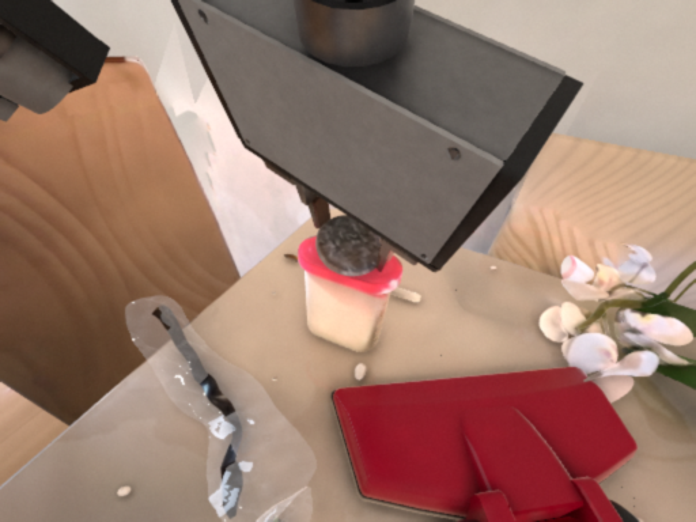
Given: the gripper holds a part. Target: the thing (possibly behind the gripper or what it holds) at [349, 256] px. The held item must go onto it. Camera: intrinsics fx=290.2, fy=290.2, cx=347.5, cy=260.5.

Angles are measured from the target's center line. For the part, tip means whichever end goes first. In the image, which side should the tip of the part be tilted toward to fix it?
Right

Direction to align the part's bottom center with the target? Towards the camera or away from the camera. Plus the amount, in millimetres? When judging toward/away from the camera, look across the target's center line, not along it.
0.2 mm towards

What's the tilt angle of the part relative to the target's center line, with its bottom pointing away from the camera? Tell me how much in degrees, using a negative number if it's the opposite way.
12
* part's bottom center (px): (350, 247)
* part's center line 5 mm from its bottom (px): (351, 243)
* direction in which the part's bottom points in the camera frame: [-0.20, 0.58, 0.79]
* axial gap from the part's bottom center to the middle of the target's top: 10.9 mm
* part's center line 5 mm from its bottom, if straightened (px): (351, 242)
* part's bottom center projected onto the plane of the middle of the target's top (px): (350, 256)
